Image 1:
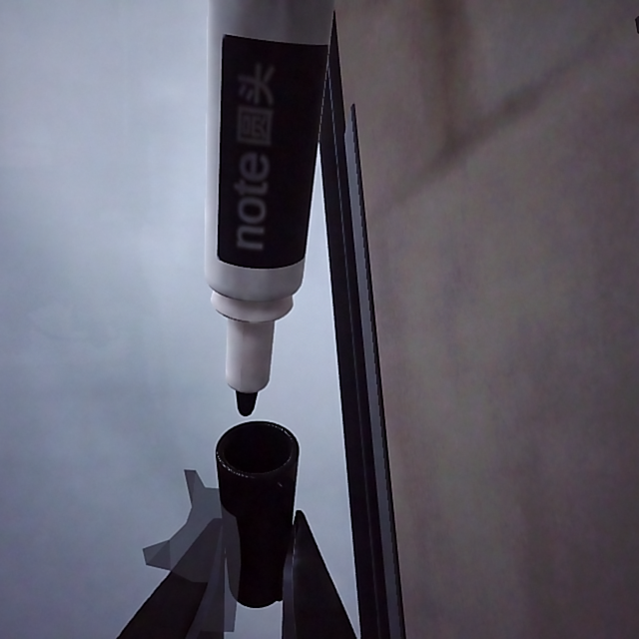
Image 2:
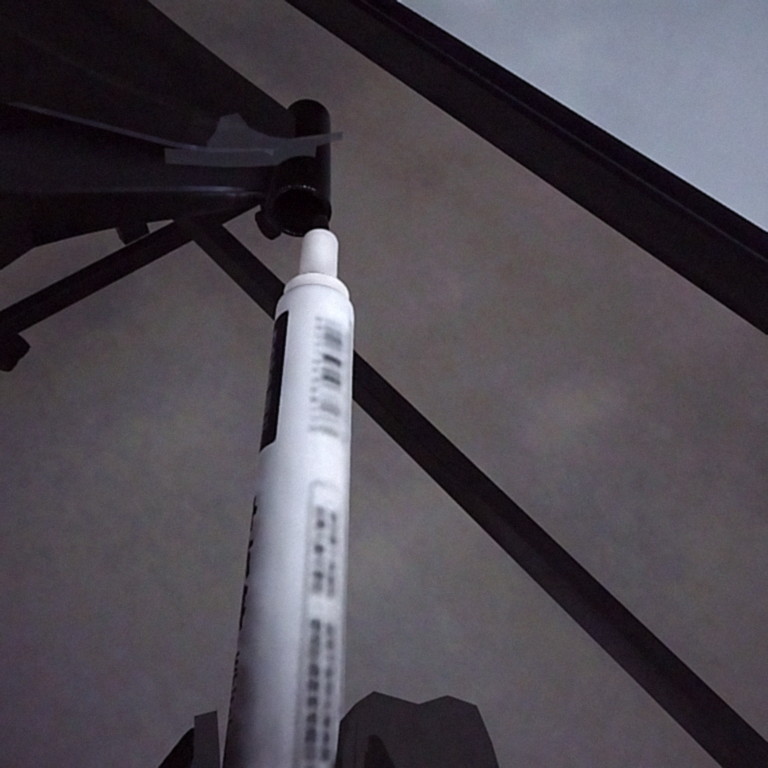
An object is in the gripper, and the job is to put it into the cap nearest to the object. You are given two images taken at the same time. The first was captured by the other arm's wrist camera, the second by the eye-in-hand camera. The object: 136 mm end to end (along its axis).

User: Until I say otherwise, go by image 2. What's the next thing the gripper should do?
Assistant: Tilt the object's tail end 3° toward the viewer, pivoting on its leading end. Move the object 5.0 mm to the left and 1.9 mm away from the viewer. Then push it straight in.
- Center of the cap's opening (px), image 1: [257, 447]
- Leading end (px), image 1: [245, 415]
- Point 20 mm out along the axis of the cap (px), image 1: [258, 349]
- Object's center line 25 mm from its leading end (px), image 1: [253, 288]
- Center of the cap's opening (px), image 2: [298, 212]
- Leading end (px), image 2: [321, 216]
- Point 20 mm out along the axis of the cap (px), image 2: [292, 275]
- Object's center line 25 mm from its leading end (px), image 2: [315, 303]
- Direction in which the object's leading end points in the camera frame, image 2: [0.00, -0.81, 0.58]
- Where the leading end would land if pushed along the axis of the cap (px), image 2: [322, 207]
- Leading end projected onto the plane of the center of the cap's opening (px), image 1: [245, 428]
